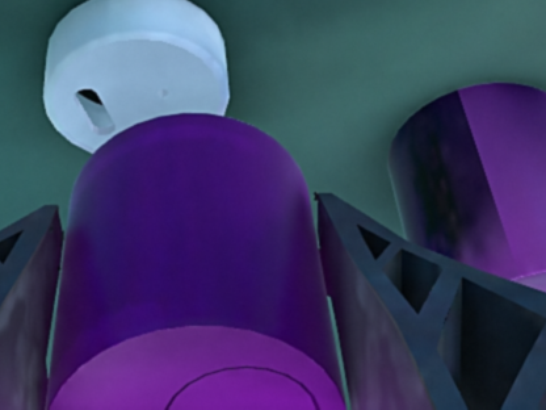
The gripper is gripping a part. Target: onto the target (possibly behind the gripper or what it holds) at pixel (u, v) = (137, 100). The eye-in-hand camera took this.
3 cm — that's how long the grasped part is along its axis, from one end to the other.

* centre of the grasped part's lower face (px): (190, 209)
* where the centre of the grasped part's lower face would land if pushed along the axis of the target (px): (184, 111)
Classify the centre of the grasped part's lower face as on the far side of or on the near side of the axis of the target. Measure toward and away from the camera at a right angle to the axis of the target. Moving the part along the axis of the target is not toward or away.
far side
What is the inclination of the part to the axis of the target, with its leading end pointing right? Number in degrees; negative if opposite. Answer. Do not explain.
1
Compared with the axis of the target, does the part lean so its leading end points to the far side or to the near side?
far side
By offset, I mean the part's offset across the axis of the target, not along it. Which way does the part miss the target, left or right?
right
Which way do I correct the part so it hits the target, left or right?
left
